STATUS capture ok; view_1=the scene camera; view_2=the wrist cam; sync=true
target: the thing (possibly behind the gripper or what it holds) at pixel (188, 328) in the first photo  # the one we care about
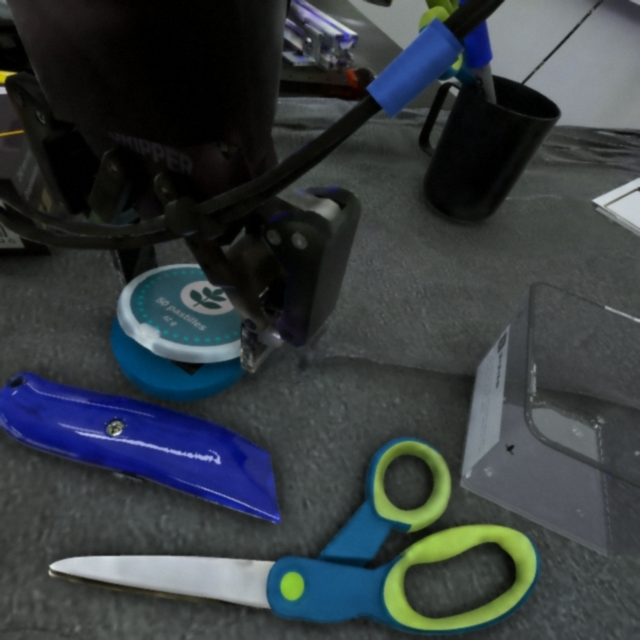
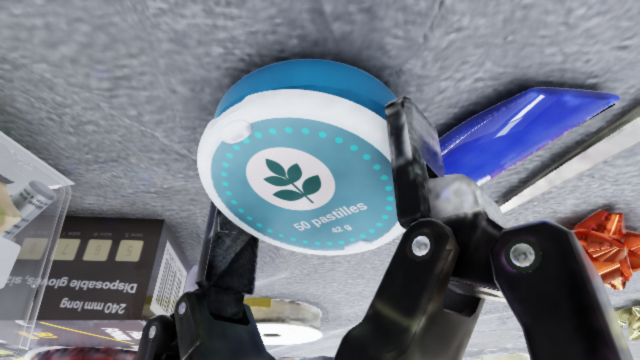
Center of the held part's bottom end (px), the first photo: (198, 310)
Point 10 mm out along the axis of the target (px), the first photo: (187, 316)
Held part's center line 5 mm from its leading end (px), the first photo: (199, 303)
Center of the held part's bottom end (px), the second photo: (308, 184)
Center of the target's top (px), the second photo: (310, 164)
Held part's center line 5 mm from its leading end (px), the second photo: (305, 195)
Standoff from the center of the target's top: 13.6 mm
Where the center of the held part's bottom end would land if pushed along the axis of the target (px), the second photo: (308, 154)
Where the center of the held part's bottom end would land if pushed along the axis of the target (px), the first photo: (199, 326)
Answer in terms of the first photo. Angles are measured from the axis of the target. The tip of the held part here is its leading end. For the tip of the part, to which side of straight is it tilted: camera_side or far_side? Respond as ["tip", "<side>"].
["tip", "camera_side"]
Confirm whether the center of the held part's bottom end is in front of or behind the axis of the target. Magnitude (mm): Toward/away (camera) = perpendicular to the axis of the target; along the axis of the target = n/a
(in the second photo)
In front, 6.1 mm
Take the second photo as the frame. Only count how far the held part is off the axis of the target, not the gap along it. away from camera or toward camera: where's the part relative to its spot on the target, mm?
toward camera, 6.1 mm
